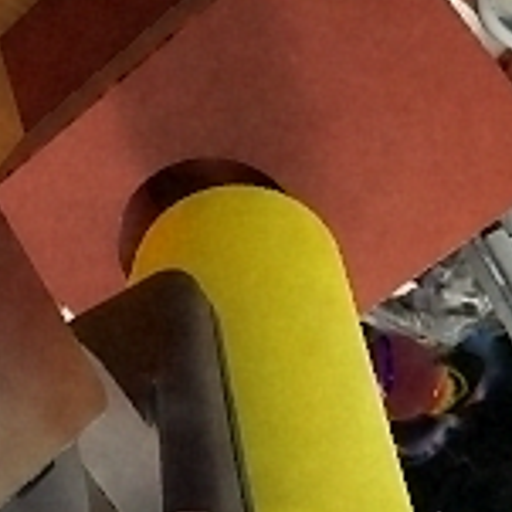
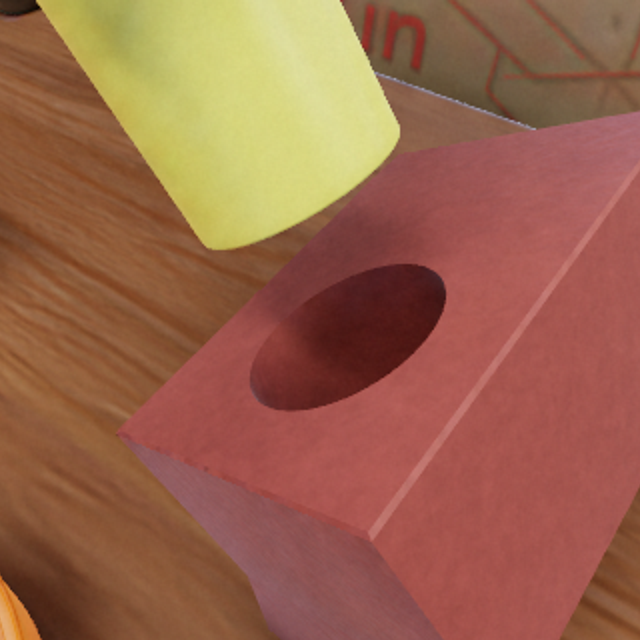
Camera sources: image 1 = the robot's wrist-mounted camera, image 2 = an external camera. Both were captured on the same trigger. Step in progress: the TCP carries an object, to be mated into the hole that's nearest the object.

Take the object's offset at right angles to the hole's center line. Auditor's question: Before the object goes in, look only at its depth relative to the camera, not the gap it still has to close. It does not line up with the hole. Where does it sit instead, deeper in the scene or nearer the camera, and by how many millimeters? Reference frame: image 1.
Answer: Nearer the camera, 4.5 mm
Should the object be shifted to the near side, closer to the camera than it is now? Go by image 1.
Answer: No
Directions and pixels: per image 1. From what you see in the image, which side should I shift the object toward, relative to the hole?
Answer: The left
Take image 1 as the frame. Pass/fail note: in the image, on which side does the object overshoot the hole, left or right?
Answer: Right
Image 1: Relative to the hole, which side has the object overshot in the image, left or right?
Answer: Right
